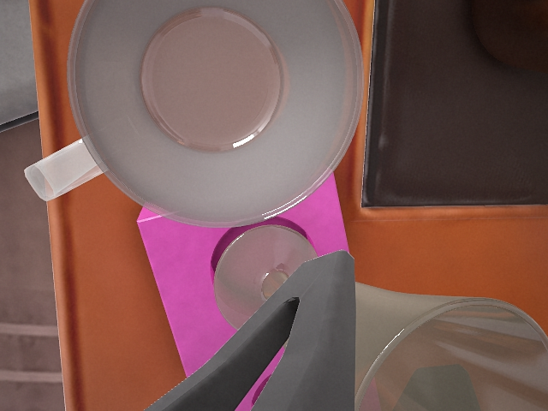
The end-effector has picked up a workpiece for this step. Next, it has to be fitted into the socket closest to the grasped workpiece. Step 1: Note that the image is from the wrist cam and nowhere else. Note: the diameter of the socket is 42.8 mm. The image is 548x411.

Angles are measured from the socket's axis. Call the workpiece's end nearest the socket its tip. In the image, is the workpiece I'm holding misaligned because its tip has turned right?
No
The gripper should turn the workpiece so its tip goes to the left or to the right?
So the tip goes to the right.
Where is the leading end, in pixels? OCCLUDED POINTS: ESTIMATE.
[268, 280]
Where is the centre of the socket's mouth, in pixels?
[264, 267]
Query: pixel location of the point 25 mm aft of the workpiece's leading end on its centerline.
[294, 298]
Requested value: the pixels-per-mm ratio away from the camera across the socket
2.4
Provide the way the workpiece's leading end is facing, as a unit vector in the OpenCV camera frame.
[-0.36, -0.09, 0.93]
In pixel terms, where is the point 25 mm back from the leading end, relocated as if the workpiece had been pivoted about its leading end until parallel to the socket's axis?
[277, 310]
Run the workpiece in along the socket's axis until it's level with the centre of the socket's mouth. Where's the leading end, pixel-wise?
[264, 267]
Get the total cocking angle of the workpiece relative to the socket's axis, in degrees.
16
